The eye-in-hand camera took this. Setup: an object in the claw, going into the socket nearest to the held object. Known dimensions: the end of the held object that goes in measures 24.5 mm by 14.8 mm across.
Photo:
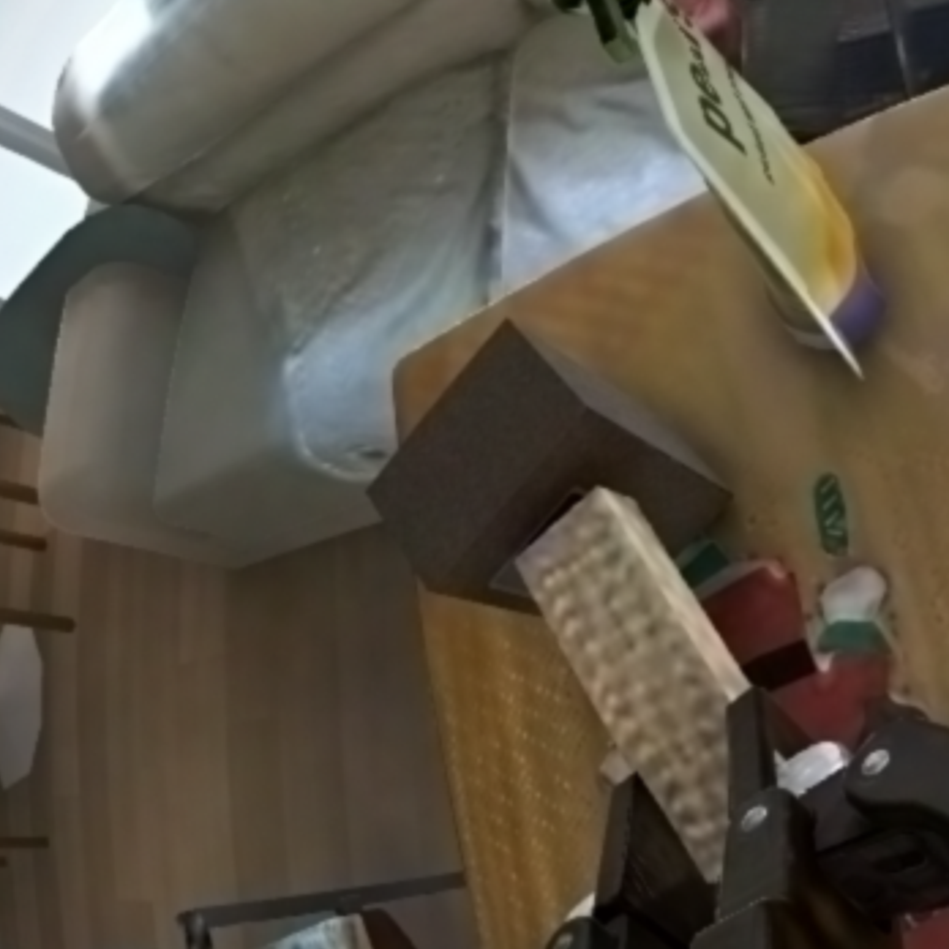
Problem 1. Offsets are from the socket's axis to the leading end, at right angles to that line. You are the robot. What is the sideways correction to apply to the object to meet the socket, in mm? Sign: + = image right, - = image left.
-5.3 mm
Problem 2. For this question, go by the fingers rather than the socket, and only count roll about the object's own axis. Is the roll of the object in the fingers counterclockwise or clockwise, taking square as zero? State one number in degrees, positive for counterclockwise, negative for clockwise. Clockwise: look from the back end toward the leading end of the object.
+2
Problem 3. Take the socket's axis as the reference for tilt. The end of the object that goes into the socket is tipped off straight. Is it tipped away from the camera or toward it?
toward
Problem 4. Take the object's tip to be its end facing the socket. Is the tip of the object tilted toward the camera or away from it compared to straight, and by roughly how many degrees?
Toward the camera, 6°
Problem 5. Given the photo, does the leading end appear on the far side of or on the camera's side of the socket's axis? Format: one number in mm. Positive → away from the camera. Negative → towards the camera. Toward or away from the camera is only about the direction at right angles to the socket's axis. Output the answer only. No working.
-12.1
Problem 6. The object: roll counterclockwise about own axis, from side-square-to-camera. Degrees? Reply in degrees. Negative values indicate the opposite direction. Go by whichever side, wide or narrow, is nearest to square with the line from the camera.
+23
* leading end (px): x=573, y=528
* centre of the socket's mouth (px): x=554, y=545
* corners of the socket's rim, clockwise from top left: x=572, y=491, x=614, y=510, x=538, y=595, x=492, y=583
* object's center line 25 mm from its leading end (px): x=632, y=628
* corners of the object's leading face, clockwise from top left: x=511, y=560, x=597, y=483, x=634, y=497, x=551, y=568
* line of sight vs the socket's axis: 58°
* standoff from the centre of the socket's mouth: 7.1 mm
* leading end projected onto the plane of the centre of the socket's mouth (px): x=555, y=505
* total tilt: 10°
